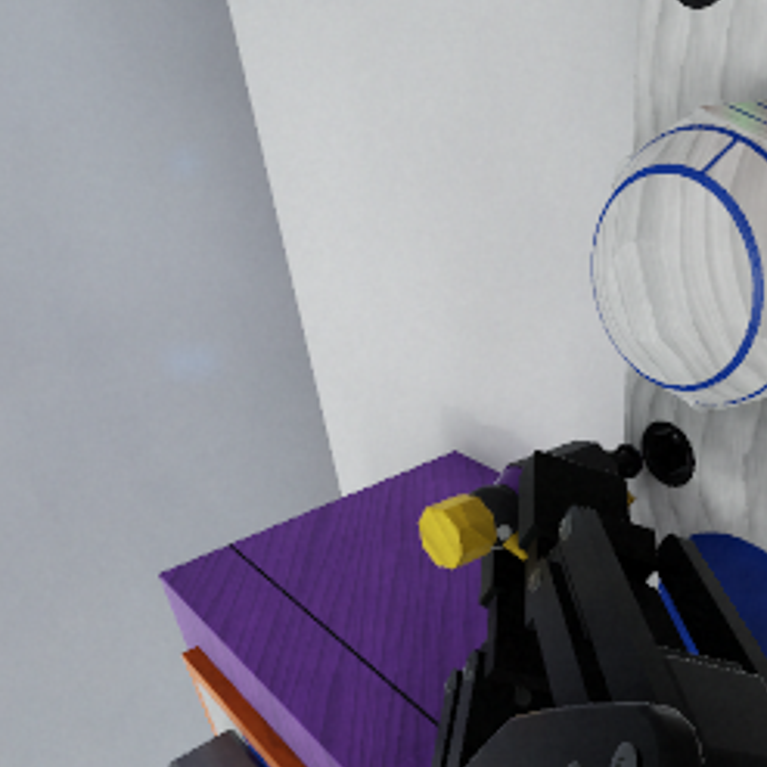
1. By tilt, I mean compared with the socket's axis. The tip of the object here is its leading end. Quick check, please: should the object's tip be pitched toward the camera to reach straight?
Yes
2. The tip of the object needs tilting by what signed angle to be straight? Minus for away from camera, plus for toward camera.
+7°
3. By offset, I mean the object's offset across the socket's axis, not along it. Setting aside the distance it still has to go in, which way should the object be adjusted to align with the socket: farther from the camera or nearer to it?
Nearer
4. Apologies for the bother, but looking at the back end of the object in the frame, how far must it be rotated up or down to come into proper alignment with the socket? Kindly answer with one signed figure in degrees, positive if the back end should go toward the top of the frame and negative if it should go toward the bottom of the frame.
-3°
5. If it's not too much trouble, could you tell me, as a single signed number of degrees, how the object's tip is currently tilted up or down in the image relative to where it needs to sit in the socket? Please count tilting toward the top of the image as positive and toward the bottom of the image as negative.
-3°
